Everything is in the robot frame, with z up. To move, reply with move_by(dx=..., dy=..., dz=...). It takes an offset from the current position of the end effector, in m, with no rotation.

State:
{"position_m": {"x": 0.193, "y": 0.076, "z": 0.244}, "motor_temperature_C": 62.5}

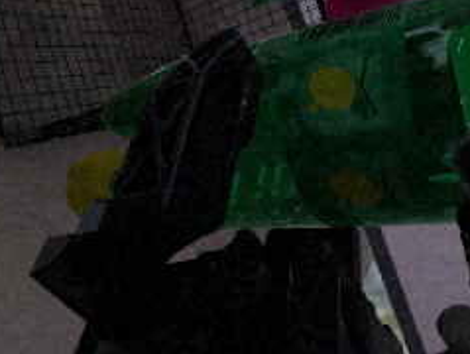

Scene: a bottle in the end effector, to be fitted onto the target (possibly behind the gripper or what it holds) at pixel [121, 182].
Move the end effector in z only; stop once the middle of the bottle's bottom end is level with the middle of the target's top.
move_by(dx=0.000, dy=0.000, dz=-0.027)

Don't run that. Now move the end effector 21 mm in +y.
move_by(dx=0.000, dy=0.021, dz=0.000)

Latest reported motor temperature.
62.5 C
